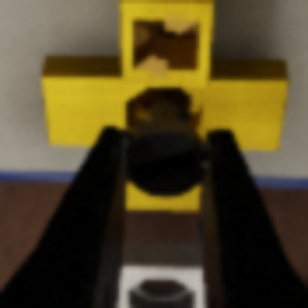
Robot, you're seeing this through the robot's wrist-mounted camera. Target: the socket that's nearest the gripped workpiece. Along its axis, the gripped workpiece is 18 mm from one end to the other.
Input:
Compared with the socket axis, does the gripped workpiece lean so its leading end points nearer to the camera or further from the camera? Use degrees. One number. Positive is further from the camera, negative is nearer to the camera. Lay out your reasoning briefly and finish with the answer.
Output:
If it were straight, the gripped workpiece would be seen about 46° from end-on
It's seen about 32° from end-on
Its back end leans 46 - 32 = 14° nearer to the camera, so its leading end points further from the camera
Final answer: 14
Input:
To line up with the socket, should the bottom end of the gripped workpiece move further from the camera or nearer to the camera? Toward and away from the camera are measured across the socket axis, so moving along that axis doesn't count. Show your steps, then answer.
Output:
Leading end at (163, 109), socket at (163, 114)
Gap along the axis ≈ 0.5 mm
Pushed straight in, it lands at (163, 108)
Its miss has a component of 6.7 px nearer to the camera
Scale that way ≈ 3.54 px/mm
Offset = 6.7 / 3.54 = 1.9 mm
Final answer: further
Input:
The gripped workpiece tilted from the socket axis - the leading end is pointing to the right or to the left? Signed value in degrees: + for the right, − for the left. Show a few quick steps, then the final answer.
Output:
Leading end at (163, 109)
10 mm back along its center line: (164, 138)
If it were straight, that would be at (163, 148)
The difference has a component of 1.0 px to the right
At about 5.35 px/mm, that's 1.0 / 5.35 = 0.2 mm
Its back end leans asin(0.2 / 10) = 1° that way, so its leading end points to the left
Final answer: -1
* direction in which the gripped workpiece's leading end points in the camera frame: [0.05, -0.37, 0.93]
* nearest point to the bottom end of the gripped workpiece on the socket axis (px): (163, 116)
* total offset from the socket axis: 1.9 mm
